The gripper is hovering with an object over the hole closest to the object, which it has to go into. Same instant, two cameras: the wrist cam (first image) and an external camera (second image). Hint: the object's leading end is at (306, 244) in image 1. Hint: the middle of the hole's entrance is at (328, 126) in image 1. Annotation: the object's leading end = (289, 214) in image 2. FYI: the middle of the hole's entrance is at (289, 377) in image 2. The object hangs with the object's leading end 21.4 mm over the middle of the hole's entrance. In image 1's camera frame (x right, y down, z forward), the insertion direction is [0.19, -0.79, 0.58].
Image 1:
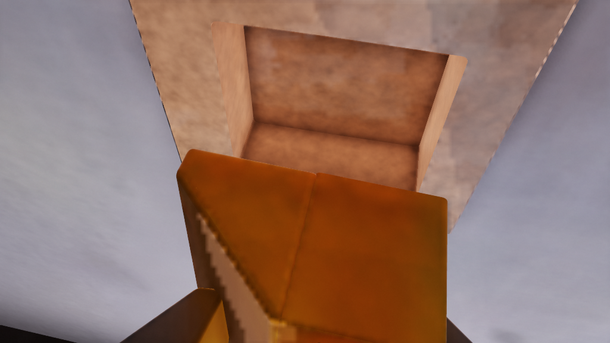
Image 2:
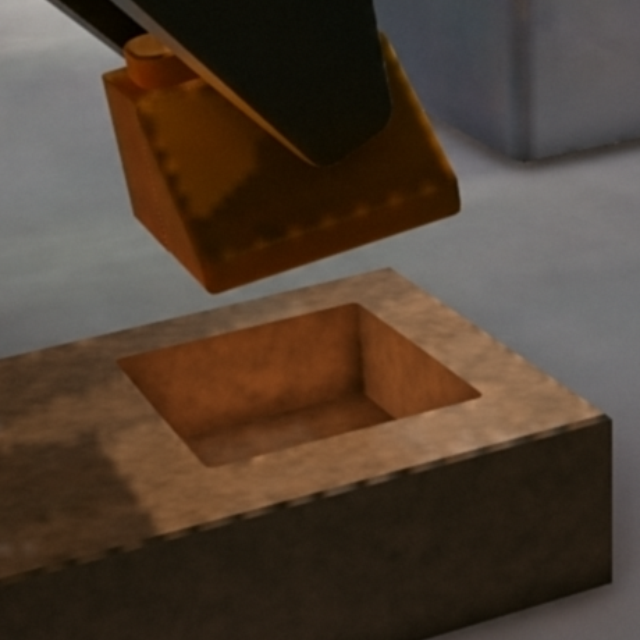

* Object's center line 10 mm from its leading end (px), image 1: (290, 307)
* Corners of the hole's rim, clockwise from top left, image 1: (209, 20), (469, 56), (414, 202), (236, 171)
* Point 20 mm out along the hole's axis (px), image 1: (305, 228)
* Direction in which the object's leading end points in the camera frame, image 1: [0.20, -0.72, 0.67]
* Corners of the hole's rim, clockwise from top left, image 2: (112, 360), (358, 301), (485, 396), (207, 469)
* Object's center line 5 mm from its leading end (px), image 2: (282, 177)
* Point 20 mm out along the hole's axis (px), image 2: (277, 229)
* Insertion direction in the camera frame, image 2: [0.10, 0.91, 0.41]
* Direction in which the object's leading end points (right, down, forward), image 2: [0.20, 0.87, 0.45]
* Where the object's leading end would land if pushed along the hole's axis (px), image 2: (302, 372)
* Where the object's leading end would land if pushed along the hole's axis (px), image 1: (330, 133)
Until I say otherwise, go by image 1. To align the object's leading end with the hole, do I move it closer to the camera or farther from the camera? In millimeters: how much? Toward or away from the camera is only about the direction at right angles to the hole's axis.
Closer, 1.9 mm
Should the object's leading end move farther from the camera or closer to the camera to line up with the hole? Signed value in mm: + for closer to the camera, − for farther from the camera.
+1.9
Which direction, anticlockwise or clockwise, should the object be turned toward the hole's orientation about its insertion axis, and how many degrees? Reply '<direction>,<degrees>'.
anticlockwise,2
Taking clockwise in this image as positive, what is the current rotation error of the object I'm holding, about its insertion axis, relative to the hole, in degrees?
+2°
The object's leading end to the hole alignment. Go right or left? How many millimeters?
Left, 0.6 mm
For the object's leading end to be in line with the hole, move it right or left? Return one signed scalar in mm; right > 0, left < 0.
-0.6
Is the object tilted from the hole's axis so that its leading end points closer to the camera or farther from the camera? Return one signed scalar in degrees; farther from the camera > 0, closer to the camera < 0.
+6
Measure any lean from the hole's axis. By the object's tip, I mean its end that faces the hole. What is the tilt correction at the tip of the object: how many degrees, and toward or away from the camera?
6° toward the camera
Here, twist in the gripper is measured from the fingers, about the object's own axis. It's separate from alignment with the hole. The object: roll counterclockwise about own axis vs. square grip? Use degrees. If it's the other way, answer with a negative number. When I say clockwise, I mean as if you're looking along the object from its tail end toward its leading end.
-3
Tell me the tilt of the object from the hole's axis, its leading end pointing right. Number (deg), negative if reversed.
+1
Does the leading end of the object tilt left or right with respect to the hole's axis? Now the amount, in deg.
Right, 1°
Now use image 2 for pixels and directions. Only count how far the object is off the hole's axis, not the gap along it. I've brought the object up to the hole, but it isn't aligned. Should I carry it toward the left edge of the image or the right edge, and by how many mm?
The left edge, 1.6 mm
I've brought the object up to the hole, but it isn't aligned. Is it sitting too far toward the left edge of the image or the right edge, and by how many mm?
The right edge, 1.6 mm
